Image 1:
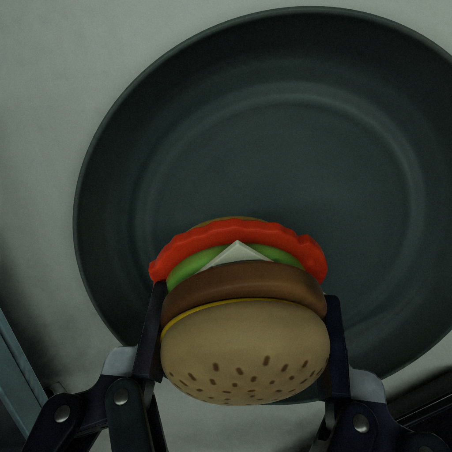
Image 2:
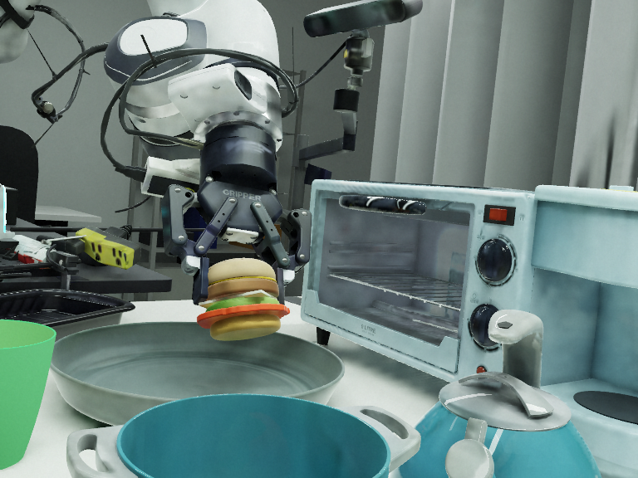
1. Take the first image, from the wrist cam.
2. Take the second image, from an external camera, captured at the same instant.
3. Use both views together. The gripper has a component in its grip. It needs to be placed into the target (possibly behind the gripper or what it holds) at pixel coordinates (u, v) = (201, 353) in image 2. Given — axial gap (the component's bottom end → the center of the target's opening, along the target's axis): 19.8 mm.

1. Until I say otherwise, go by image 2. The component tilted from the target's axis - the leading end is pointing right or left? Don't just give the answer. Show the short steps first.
Leading end at (245, 334)
50 mm back along its center line: (240, 279)
If it were straight, that would be at (251, 277)
The difference has a component of 10.3 px left
At about 1.15 px/mm, that's 10.3 / 1.15 = 9.0 mm
Its back end leans asin(9.0 / 50) = 10° that way, so its leading end points right
=> Right
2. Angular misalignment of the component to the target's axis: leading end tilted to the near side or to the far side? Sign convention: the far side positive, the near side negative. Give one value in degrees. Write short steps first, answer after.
If it were straight, the component would be seen about 77° from end-on
It's seen about 99° from end-on
Its back end leans 99 - 77 = 22° to the far side, so its leading end points to the near side
=> -22
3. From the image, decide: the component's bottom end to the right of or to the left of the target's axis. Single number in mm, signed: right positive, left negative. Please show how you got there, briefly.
Leading end at (245, 334), target at (201, 353)
Gap along the axis ≈ 19.8 mm
Pushed straight in, it lands at (244, 357)
Its miss has a component of 42.6 px right
Scale that way ≈ 1.16 px/mm
Offset = 42.6 / 1.16 = 36.7 mm
=> +36.7
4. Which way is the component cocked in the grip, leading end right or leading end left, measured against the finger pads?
Right
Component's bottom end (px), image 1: (232, 254)
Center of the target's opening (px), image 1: (287, 261)
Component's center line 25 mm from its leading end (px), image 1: (235, 299)
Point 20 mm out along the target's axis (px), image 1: (294, 281)
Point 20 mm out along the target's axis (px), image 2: (203, 330)
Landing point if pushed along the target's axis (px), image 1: (231, 238)
